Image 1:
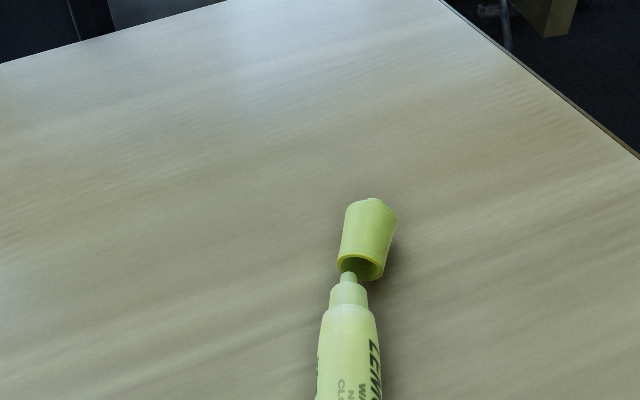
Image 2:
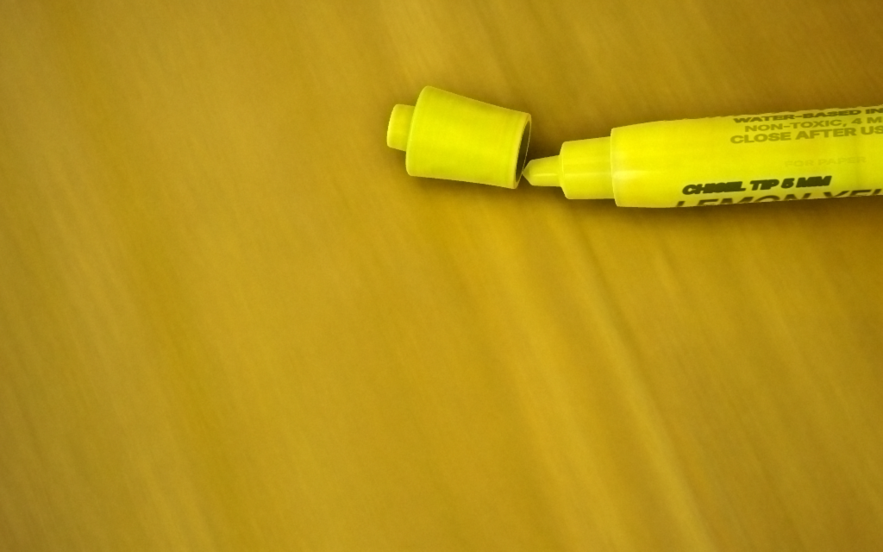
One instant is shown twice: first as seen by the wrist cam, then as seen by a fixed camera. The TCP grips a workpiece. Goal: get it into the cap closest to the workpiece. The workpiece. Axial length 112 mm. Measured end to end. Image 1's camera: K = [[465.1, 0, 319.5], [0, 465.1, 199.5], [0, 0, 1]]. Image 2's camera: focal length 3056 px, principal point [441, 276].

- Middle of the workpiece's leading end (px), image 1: [348, 272]
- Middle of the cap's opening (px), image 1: [359, 268]
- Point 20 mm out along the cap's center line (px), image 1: [347, 323]
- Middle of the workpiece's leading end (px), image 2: [521, 173]
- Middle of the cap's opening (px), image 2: [522, 151]
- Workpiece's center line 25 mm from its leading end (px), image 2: [643, 165]
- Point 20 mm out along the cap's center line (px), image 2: [618, 170]
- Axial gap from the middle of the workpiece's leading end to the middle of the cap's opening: 0.7 mm
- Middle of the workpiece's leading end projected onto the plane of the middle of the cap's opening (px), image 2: [518, 172]
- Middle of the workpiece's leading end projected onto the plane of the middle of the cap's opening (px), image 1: [349, 270]

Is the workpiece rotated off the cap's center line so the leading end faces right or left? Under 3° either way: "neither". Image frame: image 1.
Left

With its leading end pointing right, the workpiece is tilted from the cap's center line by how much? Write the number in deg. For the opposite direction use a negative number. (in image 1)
-10.3

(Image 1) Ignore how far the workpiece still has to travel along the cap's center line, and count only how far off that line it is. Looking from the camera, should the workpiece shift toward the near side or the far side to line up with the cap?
Near side

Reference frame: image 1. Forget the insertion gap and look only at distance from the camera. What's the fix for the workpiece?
Move it toward the camera.

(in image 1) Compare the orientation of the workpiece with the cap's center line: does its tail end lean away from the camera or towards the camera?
Towards

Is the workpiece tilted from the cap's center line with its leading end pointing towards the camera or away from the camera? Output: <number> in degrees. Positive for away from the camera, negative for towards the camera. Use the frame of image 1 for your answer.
11.1

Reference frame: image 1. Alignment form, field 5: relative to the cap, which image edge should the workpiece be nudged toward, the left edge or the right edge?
Right edge
